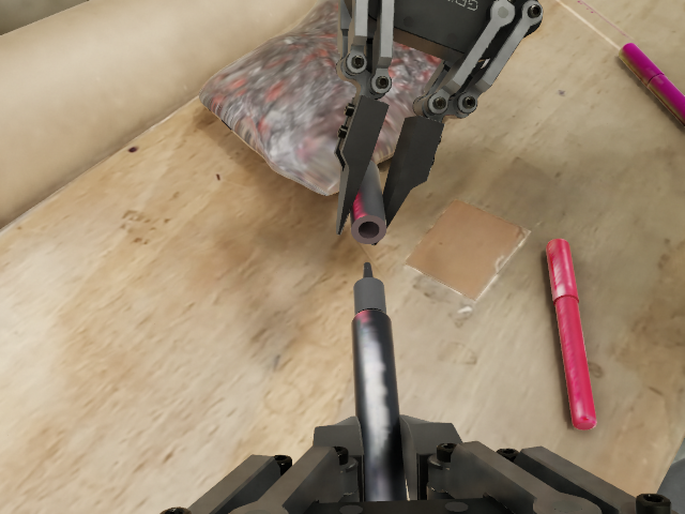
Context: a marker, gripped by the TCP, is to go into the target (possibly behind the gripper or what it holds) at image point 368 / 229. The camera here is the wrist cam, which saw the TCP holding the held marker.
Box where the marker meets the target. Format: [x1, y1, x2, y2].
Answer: [290, 150, 470, 330]
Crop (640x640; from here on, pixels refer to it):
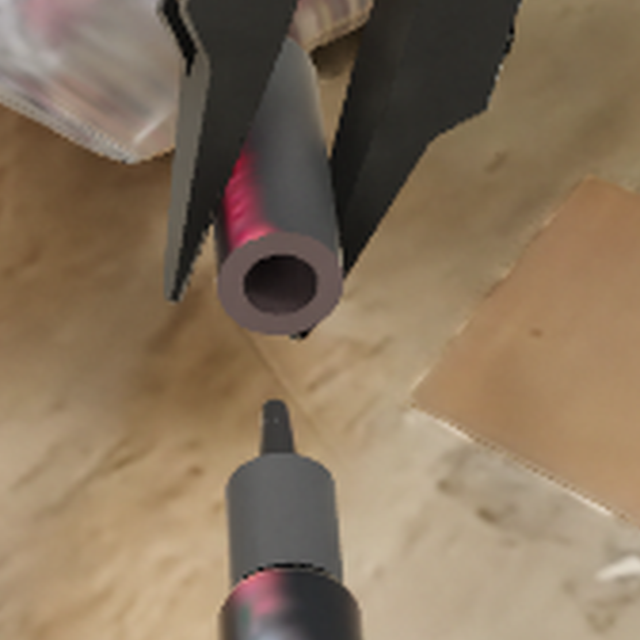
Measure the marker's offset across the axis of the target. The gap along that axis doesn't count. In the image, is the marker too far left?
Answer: Yes
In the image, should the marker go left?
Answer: No
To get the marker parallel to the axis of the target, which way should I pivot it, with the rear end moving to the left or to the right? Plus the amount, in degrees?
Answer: right, 1°
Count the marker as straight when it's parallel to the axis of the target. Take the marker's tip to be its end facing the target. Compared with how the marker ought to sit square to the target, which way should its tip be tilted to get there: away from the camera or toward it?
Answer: Away from the camera
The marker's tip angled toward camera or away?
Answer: toward
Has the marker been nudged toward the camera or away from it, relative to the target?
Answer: Toward it
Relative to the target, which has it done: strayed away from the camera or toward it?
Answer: toward
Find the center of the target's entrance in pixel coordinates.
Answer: (280, 284)
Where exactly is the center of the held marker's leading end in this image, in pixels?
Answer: (274, 406)
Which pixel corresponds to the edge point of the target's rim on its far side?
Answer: (283, 314)
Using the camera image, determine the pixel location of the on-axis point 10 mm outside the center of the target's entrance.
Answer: (285, 335)
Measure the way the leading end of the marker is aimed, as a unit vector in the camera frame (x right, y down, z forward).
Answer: [-0.02, -0.71, 0.71]
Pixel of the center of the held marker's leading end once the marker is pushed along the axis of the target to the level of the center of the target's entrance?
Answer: (258, 238)
